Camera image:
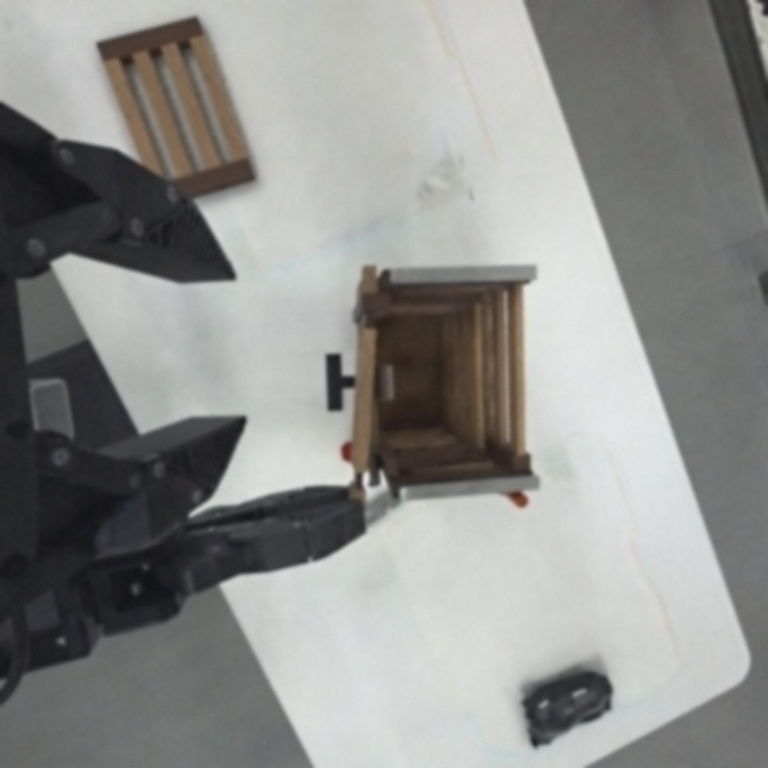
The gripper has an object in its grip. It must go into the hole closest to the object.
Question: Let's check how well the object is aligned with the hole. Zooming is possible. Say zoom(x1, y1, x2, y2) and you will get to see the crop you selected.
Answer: zoom(300, 290, 400, 390)
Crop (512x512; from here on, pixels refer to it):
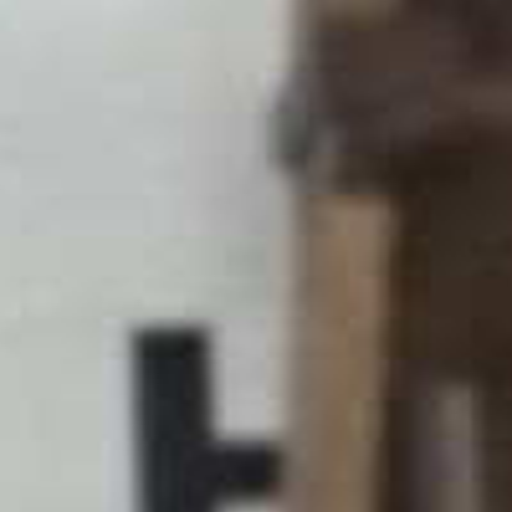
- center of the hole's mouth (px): [362, 111]
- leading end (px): [346, 126]
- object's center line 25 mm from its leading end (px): [335, 308]
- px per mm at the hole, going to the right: 7.2
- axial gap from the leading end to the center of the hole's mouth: 2.1 mm
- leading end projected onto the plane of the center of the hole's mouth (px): [345, 111]
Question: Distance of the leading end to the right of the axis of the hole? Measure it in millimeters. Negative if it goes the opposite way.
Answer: -2.4
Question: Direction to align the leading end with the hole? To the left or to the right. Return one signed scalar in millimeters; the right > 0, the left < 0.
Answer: +2.4
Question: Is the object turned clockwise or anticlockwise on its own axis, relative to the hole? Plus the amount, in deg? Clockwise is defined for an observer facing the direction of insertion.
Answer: Unclear from this view: probably between 20° clockwise and 8° anticlockwise. I'd look again from closer, or from another side.
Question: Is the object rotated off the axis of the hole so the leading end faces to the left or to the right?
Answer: right
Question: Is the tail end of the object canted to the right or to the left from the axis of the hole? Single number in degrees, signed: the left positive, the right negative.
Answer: +6
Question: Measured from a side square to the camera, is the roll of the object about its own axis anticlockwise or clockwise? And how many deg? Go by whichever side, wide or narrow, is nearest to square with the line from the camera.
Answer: Can't tell exactly from this view: probably between 26° clockwise and 2° anticlockwise. I'd look again from closer, or from another side.
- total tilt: 6°
